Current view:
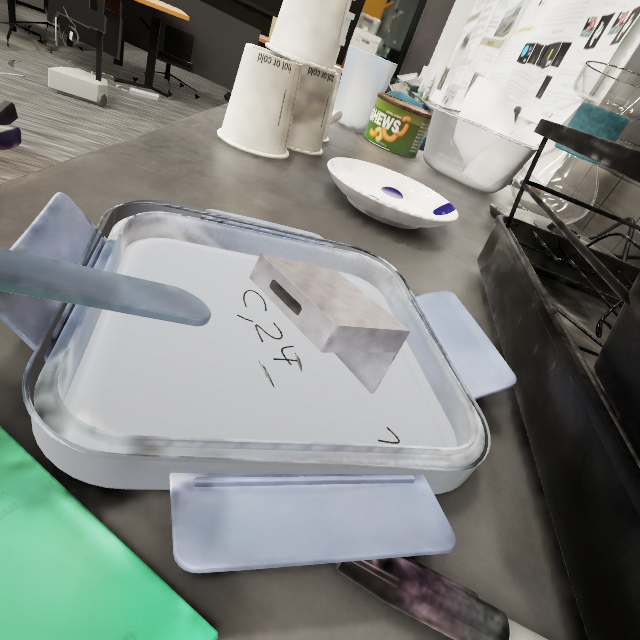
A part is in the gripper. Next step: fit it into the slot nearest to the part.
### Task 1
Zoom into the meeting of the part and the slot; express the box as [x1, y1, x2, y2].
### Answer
[0, 170, 370, 540]
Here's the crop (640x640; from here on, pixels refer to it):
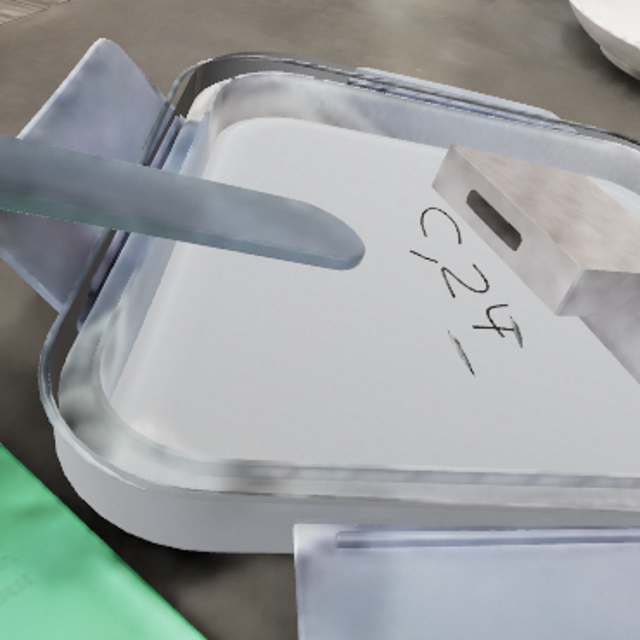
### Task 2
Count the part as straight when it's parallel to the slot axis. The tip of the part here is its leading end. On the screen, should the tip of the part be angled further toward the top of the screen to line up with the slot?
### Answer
Yes
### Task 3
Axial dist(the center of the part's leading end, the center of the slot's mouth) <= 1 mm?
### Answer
no
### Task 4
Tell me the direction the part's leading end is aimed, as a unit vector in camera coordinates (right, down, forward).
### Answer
[0.65, 0.13, 0.75]
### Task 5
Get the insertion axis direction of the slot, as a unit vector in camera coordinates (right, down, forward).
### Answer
[0.66, 0.06, 0.75]
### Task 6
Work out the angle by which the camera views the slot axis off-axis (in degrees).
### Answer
46°
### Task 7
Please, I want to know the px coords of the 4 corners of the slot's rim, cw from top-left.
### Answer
(472, 186), (524, 237), (515, 253), (464, 202)
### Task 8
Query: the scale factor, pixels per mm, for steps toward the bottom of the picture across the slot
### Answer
4.9
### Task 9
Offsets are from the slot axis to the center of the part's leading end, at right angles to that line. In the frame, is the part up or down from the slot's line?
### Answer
It's down from the line in the frame.
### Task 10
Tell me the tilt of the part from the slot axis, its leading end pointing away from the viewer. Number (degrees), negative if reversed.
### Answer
-1
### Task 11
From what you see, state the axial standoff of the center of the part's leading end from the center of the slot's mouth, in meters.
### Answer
0.032 m
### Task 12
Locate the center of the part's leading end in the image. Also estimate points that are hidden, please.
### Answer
(357, 242)
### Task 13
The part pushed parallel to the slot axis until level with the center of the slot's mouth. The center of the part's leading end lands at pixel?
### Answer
(490, 253)
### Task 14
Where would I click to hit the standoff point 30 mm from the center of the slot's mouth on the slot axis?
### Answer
(369, 202)
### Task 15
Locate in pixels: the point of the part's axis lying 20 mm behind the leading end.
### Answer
(244, 222)
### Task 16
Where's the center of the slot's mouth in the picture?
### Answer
(493, 219)
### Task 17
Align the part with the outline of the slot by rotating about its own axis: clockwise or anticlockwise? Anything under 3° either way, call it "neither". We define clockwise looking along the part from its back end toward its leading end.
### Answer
neither
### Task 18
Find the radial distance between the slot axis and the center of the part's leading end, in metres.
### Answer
0.007 m
